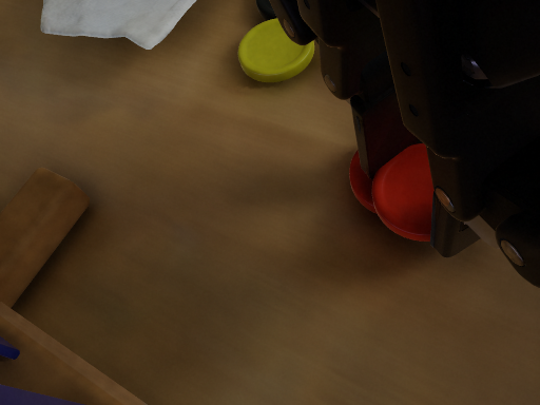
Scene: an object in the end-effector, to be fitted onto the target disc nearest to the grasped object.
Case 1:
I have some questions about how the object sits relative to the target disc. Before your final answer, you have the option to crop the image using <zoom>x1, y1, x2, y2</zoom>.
<zoom>260, 80, 540, 360</zoom>
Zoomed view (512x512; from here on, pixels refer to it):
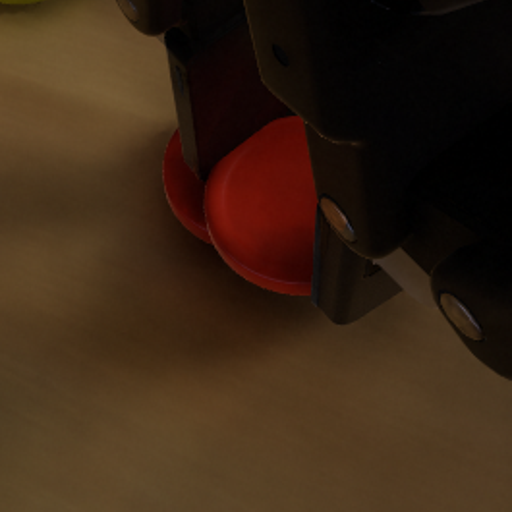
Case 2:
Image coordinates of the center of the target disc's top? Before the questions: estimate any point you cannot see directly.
(250, 161)
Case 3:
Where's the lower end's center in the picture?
(301, 210)
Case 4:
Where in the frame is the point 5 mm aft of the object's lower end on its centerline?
(301, 196)
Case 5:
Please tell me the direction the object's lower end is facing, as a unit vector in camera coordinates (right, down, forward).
[0.26, 0.45, 0.86]
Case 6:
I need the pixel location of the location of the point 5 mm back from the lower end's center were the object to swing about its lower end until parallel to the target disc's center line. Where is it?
(303, 195)
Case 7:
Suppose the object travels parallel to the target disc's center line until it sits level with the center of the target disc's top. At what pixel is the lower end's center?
(300, 219)
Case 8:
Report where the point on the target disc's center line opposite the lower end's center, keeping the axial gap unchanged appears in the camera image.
(250, 152)
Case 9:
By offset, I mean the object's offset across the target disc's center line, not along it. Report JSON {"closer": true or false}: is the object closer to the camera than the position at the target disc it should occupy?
{"closer": true}
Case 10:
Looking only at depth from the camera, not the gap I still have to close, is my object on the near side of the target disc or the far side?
It's on the near side.
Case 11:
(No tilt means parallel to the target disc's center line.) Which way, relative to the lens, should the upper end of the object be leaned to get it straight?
Away from the lens
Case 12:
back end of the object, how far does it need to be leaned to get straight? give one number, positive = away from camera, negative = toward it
+1.8°
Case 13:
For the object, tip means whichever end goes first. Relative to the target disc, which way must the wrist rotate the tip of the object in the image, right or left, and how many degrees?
Left, 2.4 degrees
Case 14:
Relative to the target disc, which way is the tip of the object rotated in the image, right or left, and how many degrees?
Right, 2.4 degrees
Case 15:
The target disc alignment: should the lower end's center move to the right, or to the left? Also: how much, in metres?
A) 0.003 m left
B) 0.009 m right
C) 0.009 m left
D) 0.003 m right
C
